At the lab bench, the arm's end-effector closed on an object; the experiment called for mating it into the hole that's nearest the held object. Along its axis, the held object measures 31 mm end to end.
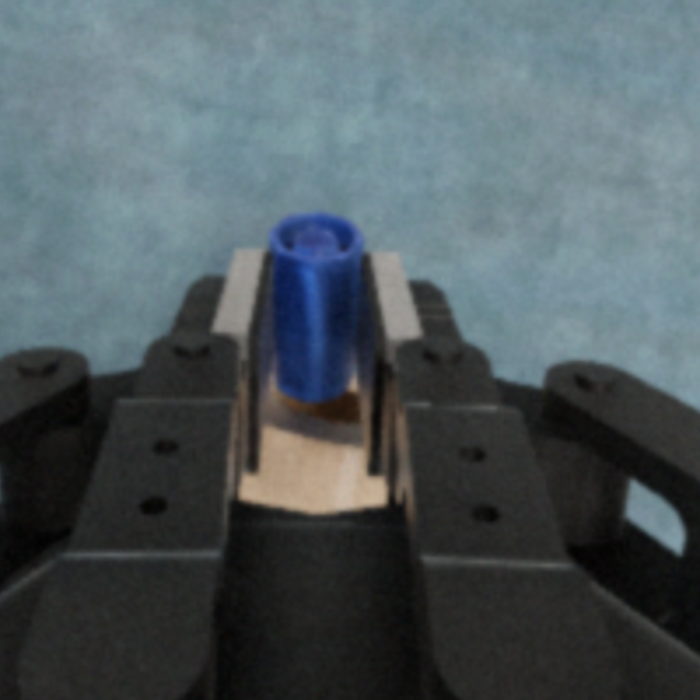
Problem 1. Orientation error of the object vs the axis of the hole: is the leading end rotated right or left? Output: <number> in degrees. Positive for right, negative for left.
+6
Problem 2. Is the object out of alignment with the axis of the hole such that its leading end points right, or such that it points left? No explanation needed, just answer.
right
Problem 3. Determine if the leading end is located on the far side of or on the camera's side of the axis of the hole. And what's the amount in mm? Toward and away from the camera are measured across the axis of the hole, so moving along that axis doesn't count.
Hard to tell from this view: probably between 7.0 mm to the camera's side and 3.0 mm to the far side. I'd look again from closer, or from another side.
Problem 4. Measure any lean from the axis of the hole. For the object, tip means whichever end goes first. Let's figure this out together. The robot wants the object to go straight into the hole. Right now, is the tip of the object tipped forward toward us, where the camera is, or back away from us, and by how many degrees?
Back away from us, 26 degrees.
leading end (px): [312, 375]
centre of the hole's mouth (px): [336, 403]
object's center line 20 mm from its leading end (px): [314, 288]
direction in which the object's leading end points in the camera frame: [-0.02, 0.87, 0.50]
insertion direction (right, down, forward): [-0.16, 0.98, 0.07]
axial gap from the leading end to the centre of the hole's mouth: 4.7 mm
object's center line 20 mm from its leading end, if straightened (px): [330, 271]
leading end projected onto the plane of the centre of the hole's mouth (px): [308, 399]
